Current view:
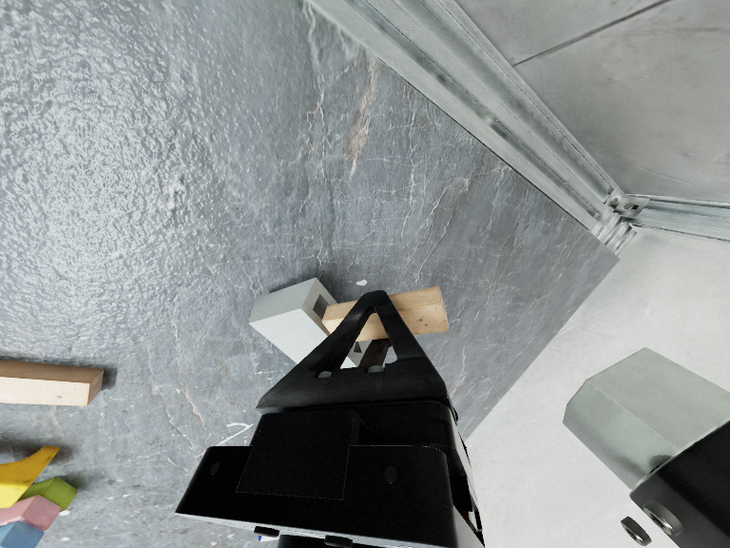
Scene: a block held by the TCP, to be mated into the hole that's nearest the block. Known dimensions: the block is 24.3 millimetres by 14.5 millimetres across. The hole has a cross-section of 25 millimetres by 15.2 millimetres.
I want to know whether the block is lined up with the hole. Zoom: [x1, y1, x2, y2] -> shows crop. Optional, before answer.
[260, 220, 470, 430]
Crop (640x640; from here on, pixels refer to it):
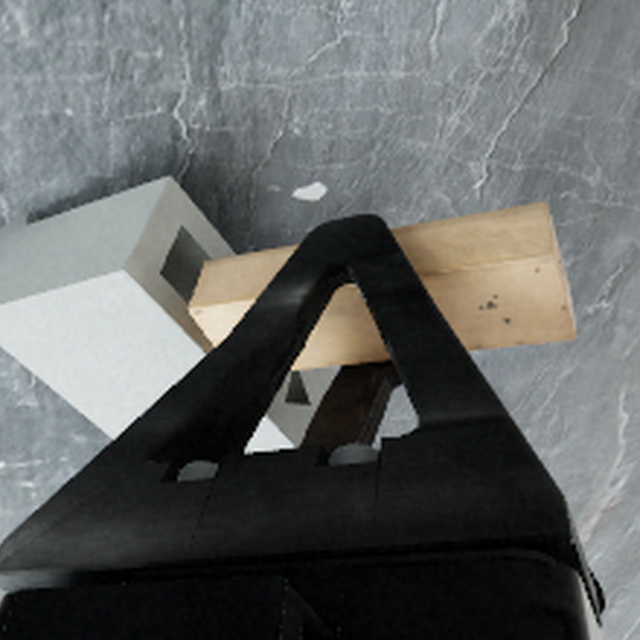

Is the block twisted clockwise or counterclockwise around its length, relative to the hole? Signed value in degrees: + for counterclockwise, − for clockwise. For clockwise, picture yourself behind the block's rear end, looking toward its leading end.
0.1

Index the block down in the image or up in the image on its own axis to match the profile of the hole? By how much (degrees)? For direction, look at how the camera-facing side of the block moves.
Up, 0.1°

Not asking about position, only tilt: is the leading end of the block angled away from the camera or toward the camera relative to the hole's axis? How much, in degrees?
Toward, 6.2°

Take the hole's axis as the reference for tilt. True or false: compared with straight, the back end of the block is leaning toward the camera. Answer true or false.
false

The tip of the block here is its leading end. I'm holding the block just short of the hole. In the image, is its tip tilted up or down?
Up

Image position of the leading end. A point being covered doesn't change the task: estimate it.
[220, 319]

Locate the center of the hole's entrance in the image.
[202, 283]

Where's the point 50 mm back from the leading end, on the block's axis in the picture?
[434, 288]

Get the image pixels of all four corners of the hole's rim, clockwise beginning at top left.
[181, 224], [239, 291], [223, 342], [159, 273]

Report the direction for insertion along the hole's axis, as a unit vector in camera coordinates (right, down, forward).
[-0.86, 0.28, 0.43]

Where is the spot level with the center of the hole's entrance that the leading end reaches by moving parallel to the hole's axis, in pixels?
[209, 321]

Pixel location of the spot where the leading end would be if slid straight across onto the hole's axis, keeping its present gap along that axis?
[212, 280]
